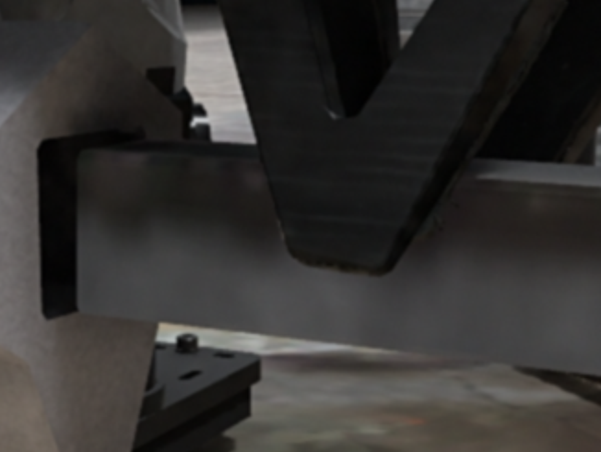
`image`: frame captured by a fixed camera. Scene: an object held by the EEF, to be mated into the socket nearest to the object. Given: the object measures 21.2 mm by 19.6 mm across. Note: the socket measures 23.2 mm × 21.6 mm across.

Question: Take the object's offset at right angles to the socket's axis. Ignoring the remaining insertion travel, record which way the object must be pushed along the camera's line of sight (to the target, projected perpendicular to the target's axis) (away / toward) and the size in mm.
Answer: Toward, 3 mm
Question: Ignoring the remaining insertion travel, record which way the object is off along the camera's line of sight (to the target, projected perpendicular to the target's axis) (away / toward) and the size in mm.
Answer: Away, 3 mm
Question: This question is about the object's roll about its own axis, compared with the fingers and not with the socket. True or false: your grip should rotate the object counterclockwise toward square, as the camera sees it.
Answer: False
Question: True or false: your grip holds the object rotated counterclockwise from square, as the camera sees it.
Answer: True
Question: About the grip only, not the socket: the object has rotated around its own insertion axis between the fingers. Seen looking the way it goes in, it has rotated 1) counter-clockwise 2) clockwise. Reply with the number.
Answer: 1
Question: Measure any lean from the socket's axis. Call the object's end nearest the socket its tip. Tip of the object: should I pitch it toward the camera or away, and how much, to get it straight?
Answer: Away, 6°
